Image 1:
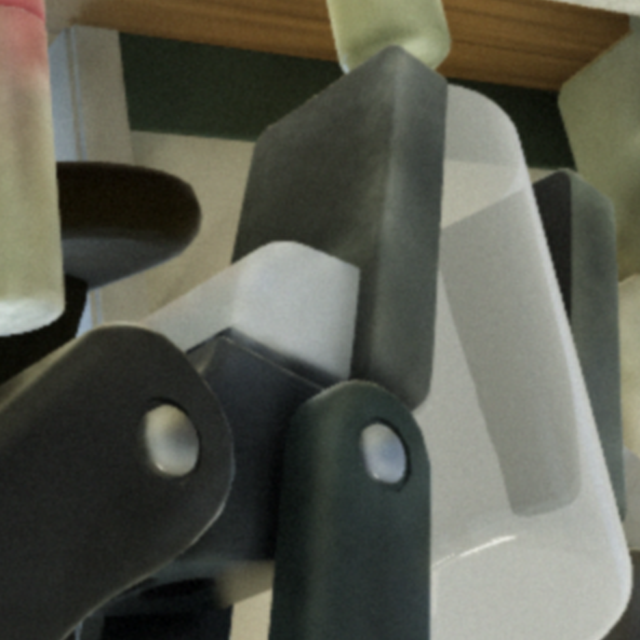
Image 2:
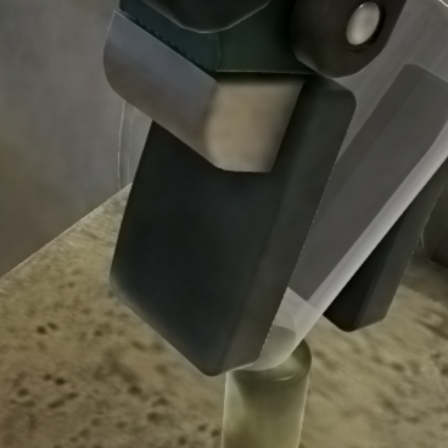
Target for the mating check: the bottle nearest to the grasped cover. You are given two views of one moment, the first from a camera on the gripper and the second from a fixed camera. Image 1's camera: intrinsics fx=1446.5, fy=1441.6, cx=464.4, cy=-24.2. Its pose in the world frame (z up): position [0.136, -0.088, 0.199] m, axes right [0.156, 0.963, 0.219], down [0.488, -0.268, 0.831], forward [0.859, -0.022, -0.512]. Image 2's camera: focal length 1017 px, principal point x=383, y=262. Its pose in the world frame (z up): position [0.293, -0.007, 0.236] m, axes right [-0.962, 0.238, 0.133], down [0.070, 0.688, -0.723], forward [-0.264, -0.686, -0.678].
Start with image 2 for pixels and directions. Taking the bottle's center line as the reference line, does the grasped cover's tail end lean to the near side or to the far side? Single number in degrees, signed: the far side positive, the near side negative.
5
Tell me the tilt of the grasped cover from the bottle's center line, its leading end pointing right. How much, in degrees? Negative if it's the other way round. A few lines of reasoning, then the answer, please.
Leading end at x=227, y=308
30 mm back along its center line: x=343, y=144
If it were straight, that would be at x=234, y=127
The difference has a component of 110.8 px right
At about 8.59 px/mm, that's 110.8 / 8.59 = 12.9 mm
Its tail end leans asin(12.9 / 30) = 25° that way, so its leading end points left
Answer: -25
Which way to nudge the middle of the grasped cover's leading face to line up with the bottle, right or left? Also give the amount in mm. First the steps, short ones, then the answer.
Leading end at x=227, y=308, bottle at x=270, y=352
Gap along the axis ≈ 9.2 mm
Pushed straight on, it lands at x=225, y=354
Its miss has a component of 45.2 px left
Scale that way ≈ 7.14 px/mm
Offset = 45.2 / 7.14 = 6.3 mm
Answer: 6.3 mm right
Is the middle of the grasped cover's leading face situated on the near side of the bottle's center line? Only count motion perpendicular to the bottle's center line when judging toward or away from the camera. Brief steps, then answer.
Image 2: leading end at x=227, y=308, bottle at x=270, y=352
Image 1: leading end at x=422, y=161, bottle at x=397, y=60
Let g be the gap along the axis, d the offset away from image 2's camera, and s the offset to the right in image 2
s ≈ -6.3 mm
In image 2 it looks 5.4 mm out along the axis: 0.66 g + 0.75 d + 0.02 s = 5.4
In image 1 it looks 11.1 mm out along the axis: 0.88 g - 0.05 d - 0.47 s = 11.1
Solving: g = 9.2 mm, d = -0.7 mm
Answer: Yes
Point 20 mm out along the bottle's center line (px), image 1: x=437, y=233
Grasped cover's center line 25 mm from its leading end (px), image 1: x=451, y=334
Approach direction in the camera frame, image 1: [-0.22, -0.83, 0.51]
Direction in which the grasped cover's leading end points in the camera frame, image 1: [-0.13, -0.53, 0.84]
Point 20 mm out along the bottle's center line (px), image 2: x=279, y=249
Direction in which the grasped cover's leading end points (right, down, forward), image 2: [-0.54, 0.68, 0.50]
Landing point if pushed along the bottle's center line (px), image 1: x=405, y=86
